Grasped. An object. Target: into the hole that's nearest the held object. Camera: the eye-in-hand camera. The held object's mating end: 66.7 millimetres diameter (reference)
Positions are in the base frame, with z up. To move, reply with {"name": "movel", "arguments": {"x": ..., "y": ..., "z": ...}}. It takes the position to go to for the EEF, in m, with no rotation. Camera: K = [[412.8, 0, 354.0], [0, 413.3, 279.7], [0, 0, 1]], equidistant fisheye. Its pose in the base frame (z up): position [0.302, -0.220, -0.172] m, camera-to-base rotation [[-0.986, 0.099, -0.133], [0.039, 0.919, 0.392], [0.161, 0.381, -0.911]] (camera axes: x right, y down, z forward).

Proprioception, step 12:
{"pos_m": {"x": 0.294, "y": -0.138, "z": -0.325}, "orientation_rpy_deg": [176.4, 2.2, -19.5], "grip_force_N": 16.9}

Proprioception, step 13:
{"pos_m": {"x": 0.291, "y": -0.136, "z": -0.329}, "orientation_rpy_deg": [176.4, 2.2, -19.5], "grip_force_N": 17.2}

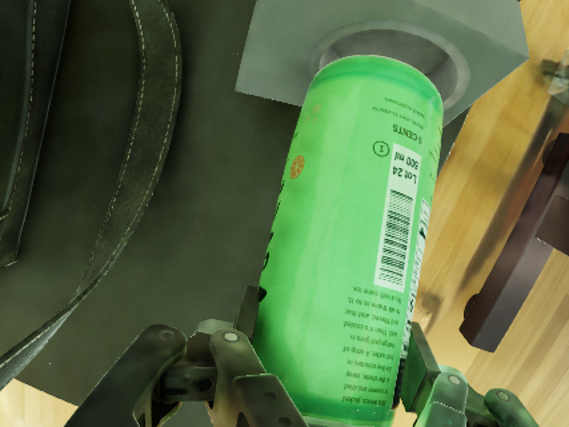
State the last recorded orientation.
[176.4, 2.2, -19.5]
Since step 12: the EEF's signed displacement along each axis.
{"x": -0.003, "y": 0.002, "z": -0.004}
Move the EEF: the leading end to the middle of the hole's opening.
{"name": "movel", "arguments": {"x": 0.285, "y": -0.144, "z": -0.331}}
